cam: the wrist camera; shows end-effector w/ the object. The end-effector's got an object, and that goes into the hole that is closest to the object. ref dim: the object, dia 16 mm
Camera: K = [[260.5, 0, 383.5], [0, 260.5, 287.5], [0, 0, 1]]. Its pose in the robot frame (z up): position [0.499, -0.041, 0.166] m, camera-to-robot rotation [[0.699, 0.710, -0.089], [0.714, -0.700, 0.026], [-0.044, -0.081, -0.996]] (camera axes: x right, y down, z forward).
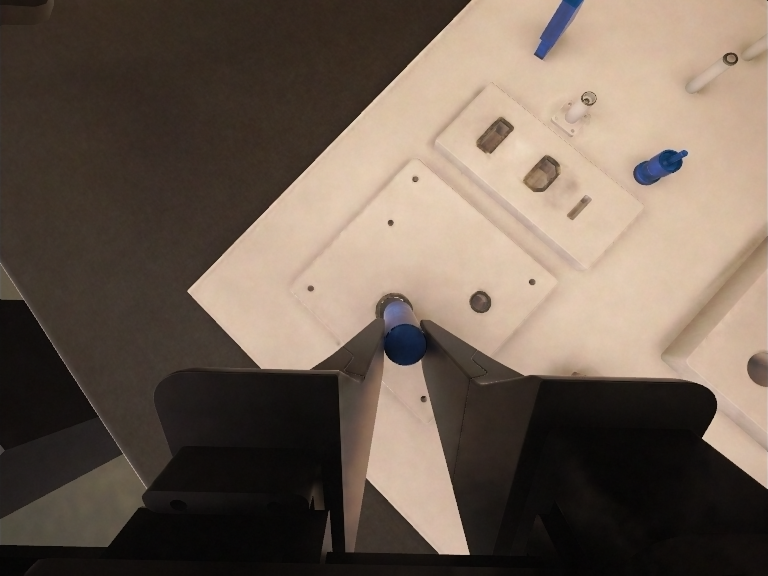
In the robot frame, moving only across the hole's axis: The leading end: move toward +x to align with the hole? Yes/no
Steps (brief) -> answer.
Move to the right ≈ -2.6 mm, along [0.70, 0.71, 0.00]
Move toward the bottom of the picture ≈ -1.7 mm, along [0.71, -0.70, 0.00]
x: -2.6 × 0.7 + -1.7 × 0.71 = -3.0 mm
=> no
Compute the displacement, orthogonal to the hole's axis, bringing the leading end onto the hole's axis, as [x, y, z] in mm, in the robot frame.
[-3.0, -0.6, 0.0]
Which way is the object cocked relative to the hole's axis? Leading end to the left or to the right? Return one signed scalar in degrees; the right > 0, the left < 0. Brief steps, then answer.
Leading end at [398, 314]
30 mm back along its center line: [402, 330]
If it were straight, that would be at [399, 316]
The difference has a component of 3.0 px to the right
At about 2.3 px/mm, that's 3.0 / 2.3 = 1.3 mm
Its back end leans asin(1.3 / 30) = 2° that way, so its leading end points to the left
=> -2
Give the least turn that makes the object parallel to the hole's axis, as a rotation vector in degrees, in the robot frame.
[-7, -10, 0]
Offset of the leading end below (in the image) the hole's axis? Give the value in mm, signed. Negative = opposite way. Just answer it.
1.7
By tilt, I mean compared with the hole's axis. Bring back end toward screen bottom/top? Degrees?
Toward screen top, 12°
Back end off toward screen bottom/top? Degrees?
Toward screen bottom, 12°
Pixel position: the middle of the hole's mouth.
[393, 311]
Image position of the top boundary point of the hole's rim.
[393, 296]
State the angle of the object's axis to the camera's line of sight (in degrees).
13
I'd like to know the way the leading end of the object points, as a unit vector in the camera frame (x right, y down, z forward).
[0.00, -0.13, 0.99]
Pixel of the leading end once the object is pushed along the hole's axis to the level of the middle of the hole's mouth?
[398, 314]
